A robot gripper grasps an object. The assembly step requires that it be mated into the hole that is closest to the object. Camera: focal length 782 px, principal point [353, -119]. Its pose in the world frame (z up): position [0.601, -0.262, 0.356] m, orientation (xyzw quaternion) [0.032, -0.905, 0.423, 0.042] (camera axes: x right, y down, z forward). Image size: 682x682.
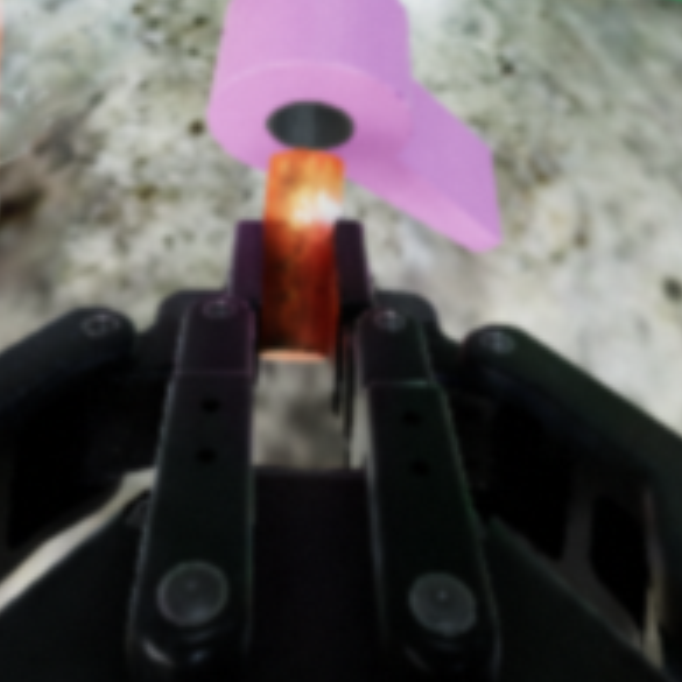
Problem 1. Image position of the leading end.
[306, 163]

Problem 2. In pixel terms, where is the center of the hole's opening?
[310, 126]

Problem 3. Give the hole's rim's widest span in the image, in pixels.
77 px

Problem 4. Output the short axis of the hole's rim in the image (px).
43 px

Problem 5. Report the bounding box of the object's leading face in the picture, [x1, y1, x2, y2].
[268, 149, 345, 175]

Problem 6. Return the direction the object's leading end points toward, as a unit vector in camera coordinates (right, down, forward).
[0.04, -0.78, 0.62]

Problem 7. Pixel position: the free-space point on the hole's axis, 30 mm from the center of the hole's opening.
[302, 242]

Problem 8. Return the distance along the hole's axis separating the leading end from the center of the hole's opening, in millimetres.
11.4 mm

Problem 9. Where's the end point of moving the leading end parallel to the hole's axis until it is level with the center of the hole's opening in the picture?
[309, 122]

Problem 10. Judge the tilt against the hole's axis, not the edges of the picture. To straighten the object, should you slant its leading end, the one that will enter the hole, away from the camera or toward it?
away

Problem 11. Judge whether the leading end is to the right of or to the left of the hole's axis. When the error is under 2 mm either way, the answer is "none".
none

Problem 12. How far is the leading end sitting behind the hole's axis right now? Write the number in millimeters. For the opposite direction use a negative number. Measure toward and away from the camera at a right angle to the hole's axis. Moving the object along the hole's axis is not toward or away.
-1.9

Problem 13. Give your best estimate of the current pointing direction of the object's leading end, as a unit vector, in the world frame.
[0.00, -0.98, 0.20]

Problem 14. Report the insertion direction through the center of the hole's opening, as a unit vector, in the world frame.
[0.00, -1.00, 0.00]

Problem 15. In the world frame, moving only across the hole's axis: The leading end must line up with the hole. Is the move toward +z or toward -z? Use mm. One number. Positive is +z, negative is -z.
-1.9
